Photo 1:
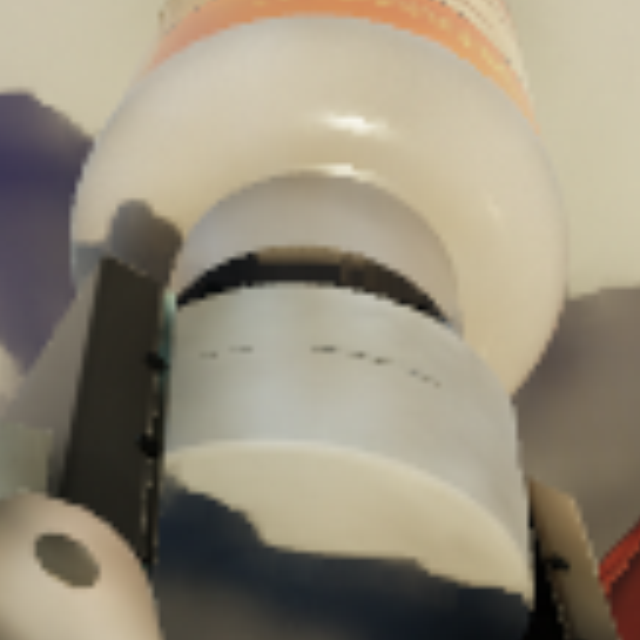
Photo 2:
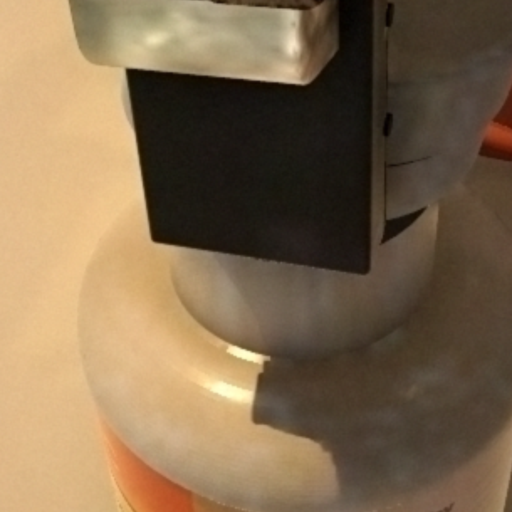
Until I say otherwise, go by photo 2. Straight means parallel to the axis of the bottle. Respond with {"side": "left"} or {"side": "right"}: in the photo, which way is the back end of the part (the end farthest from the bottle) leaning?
{"side": "right"}

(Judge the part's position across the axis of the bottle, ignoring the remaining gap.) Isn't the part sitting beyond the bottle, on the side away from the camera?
Yes

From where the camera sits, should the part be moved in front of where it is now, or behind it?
in front

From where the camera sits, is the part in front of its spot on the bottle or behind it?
behind

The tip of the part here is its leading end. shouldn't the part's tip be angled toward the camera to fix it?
no

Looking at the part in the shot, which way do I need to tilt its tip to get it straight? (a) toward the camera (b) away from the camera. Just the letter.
b

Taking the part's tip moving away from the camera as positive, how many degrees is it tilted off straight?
-2°
